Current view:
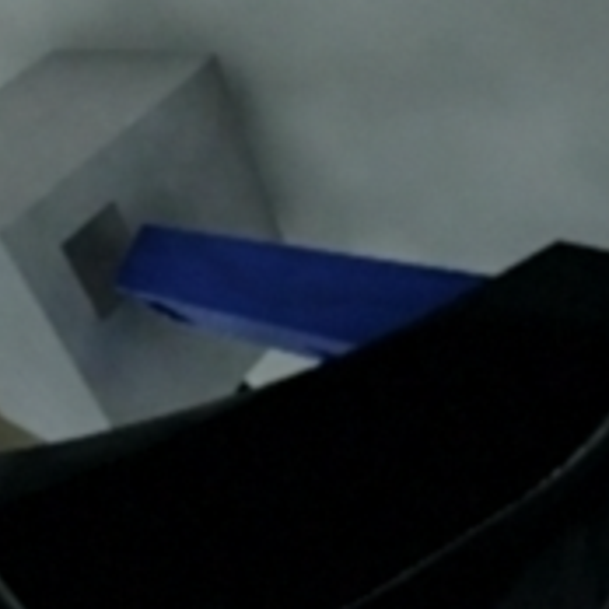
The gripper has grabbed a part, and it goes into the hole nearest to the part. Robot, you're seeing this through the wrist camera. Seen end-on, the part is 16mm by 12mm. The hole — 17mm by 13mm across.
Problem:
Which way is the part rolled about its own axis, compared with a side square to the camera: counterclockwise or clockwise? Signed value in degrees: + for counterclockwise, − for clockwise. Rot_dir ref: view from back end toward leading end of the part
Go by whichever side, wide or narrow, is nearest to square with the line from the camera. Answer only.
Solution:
-16.0

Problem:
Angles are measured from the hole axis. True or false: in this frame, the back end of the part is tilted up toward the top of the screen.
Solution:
True

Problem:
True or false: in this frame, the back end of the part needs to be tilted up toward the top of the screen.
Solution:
False

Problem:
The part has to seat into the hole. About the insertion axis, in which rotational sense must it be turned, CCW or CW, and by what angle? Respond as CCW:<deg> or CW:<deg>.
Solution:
CW:26.2

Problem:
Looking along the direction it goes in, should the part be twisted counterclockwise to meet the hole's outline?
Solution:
No.

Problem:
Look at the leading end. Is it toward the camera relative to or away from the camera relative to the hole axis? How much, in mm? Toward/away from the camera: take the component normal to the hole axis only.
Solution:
Away, 8.7 mm

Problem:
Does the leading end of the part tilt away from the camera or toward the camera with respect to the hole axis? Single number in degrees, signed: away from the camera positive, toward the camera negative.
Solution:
6.3

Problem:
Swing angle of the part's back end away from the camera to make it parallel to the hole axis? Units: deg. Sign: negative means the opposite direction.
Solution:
6.3
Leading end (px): (158, 274)
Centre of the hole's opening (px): (107, 261)
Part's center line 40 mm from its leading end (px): (329, 310)
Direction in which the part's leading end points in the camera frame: [-0.65, -0.14, 0.75]
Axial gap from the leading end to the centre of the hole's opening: 3.8 mm
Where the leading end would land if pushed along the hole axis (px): (144, 270)
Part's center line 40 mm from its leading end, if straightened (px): (345, 324)
